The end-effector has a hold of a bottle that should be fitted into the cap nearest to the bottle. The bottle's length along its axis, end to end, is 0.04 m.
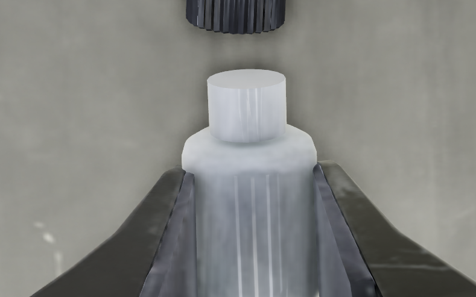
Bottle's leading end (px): x=246, y=78
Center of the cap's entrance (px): x=235, y=21
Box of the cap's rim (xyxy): [195, 10, 275, 33]
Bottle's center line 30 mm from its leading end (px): x=252, y=260
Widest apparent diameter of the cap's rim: 80 px
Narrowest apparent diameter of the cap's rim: 23 px
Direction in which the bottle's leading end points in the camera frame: [-0.04, -0.97, -0.23]
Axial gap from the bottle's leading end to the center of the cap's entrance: 6 mm
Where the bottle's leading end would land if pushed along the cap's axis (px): x=248, y=40

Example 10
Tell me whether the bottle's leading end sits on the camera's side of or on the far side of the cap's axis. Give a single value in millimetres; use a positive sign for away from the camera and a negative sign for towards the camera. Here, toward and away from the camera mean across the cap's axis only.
-10

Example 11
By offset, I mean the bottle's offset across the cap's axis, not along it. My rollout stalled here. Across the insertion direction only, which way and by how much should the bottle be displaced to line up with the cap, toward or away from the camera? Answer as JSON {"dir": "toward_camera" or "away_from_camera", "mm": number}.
{"dir": "away_from_camera", "mm": 10}

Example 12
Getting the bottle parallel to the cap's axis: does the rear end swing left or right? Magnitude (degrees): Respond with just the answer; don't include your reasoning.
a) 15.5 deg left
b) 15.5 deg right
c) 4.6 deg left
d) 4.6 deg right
c

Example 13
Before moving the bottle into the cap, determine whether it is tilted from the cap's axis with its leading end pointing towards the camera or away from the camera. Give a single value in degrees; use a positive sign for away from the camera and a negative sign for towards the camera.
5.4

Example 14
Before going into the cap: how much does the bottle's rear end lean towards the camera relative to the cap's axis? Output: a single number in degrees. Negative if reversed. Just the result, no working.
5.4

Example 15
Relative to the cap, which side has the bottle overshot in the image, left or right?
Right

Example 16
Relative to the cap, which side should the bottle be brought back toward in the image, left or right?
Left
